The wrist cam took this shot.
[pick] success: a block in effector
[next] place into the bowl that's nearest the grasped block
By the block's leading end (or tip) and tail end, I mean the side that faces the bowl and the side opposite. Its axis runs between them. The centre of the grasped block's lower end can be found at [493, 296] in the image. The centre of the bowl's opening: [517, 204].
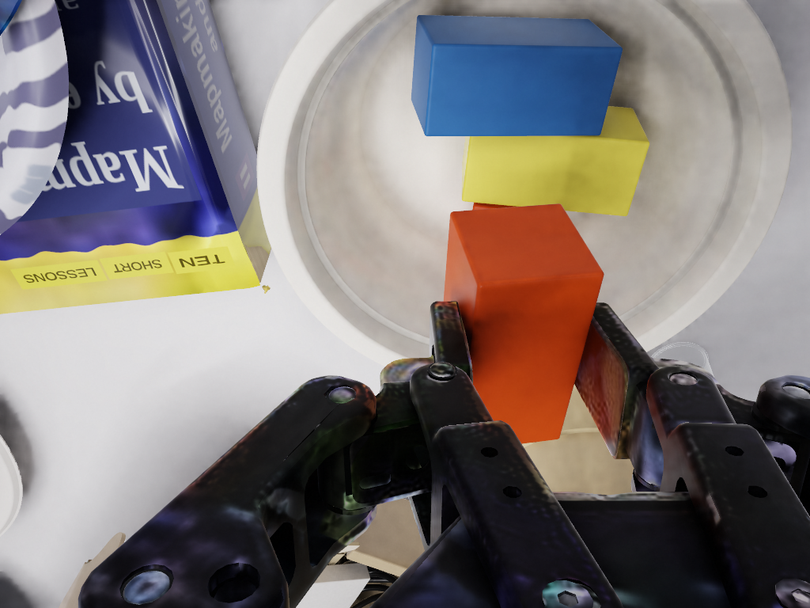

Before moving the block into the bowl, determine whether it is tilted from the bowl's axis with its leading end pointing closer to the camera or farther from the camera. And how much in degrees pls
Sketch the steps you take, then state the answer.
Leading end at [493, 296]
20 mm back along its center line: [514, 346]
If it were straight, that would be at [499, 344]
The difference has a component of 5.9 px farther from the camera
At about 2.96 px/mm, that's 5.9 / 2.96 = 2.0 mm
Its tail end leans asin(2.0 / 20) = 6° that way, so its leading end points closer to the camera
Answer: 6 degrees closer

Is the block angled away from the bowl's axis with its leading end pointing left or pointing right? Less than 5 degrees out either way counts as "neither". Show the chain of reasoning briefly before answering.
Leading end at [493, 296]
20 mm back along its center line: [514, 346]
If it were straight, that would be at [499, 344]
The difference has a component of 13.8 px right
At about 3.99 px/mm, that's 13.8 / 3.99 = 3.5 mm
Its tail end leans asin(3.5 / 20) = 10° that way, so its leading end points left
Answer: left

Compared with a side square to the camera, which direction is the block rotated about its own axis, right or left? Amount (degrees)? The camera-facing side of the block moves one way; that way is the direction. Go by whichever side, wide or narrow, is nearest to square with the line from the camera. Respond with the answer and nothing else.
23 degrees right

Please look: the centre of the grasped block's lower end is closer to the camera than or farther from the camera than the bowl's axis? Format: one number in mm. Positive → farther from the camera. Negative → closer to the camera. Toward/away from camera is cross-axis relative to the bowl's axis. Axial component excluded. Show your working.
Leading end at [493, 296], bowl at [517, 204]
Gap along the axis ≈ 31.4 mm
Pushed straight in, it lands at [485, 235]
Its miss has a component of 24.7 px farther from the camera
Scale that way ≈ 2.8 px/mm
Offset = 24.7 / 2.8 = 8.8 mm
Answer: 8.8

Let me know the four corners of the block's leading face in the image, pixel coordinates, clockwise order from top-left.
[449, 210], [561, 201], [528, 364], [436, 374]

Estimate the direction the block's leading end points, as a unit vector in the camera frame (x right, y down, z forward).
[-0.16, -0.65, 0.74]
